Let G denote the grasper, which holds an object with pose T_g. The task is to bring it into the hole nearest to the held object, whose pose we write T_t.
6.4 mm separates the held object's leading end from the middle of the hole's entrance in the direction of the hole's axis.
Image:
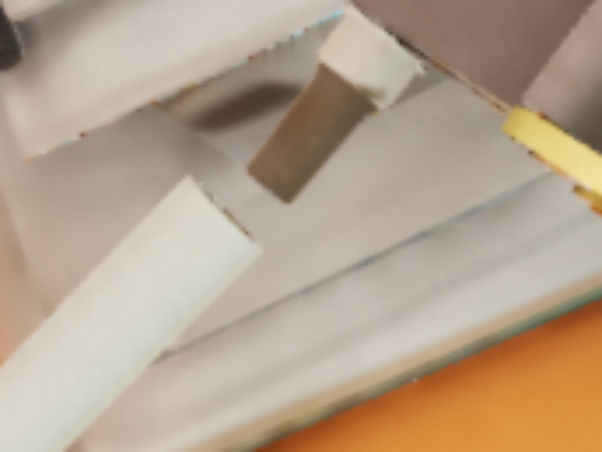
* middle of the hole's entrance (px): x=225, y=212
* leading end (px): x=266, y=188
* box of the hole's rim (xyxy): [192, 180, 258, 245]
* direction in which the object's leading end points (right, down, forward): [-0.62, 0.78, -0.07]
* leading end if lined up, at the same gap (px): x=257, y=180
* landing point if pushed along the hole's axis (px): x=234, y=220
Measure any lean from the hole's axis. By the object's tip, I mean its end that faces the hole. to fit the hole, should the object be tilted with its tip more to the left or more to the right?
left
